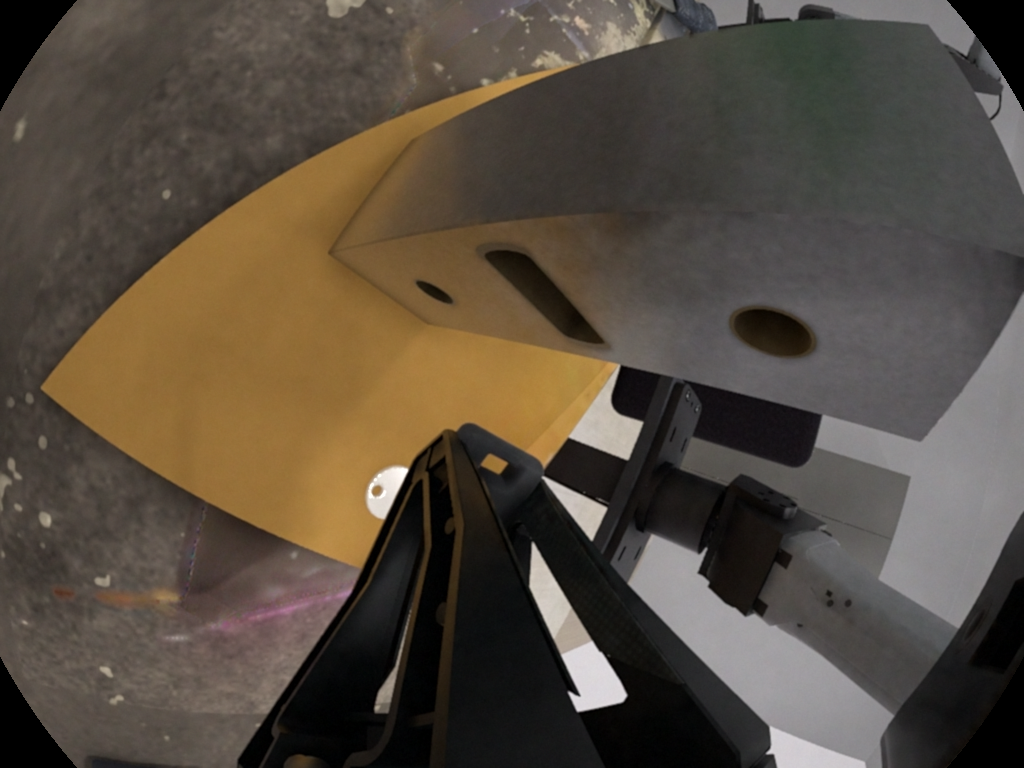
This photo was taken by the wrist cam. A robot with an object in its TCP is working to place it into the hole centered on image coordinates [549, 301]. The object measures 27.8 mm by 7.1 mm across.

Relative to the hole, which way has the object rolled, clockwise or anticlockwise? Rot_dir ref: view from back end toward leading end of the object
anticlockwise
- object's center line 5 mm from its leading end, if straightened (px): (500, 463)

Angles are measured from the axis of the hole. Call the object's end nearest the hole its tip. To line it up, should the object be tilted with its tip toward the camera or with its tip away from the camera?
Tilt it 14° with its tip away from the camera.

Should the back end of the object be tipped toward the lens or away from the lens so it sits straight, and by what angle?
Toward the lens, 14°

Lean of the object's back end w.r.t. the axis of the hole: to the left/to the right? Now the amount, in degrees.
10° left

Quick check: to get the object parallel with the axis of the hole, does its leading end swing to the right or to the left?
left

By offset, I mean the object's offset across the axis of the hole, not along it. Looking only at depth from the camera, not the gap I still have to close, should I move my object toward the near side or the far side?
Toward the near side.
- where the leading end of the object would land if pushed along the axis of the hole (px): (561, 338)
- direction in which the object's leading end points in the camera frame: [0.59, -0.80, -0.09]
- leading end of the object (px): (510, 443)
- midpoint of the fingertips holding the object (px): (482, 473)
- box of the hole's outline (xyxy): [477, 248, 609, 346]
